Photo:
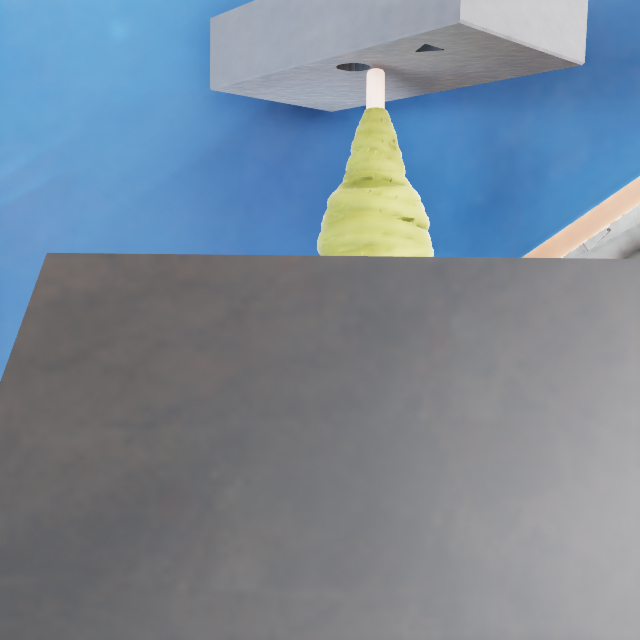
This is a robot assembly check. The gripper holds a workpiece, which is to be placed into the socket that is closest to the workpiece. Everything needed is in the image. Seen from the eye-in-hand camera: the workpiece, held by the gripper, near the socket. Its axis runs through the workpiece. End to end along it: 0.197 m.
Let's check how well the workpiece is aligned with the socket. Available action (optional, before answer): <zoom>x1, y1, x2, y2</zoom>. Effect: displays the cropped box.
<zoom>260, 50, 460, 250</zoom>
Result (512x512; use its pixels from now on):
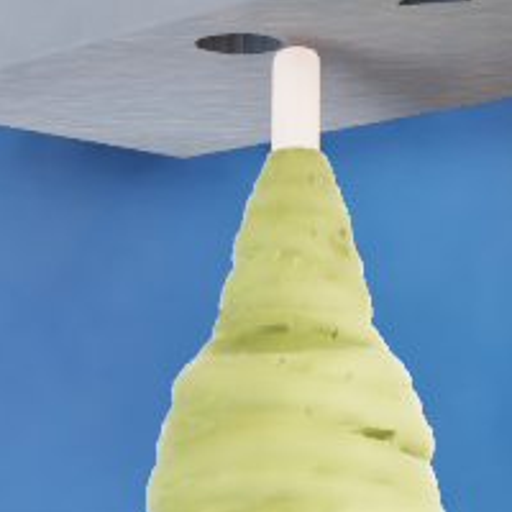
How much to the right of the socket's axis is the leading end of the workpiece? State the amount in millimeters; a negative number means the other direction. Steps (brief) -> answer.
Leading end at (296, 54), socket at (239, 44)
Gap along the axis ≈ 1.3 mm
Pushed straight in, it lands at (296, 39)
Its miss has a component of 57.3 px to the right
Scale that way ≈ 10.61 px/mm
Offset = 57.3 / 10.61 = 5.4 mm
=> 5.4
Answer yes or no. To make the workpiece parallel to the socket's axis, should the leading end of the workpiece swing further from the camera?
No
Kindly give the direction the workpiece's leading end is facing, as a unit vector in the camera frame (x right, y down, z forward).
[0.02, -1.00, 0.07]
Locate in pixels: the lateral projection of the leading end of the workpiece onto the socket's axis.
(239, 58)
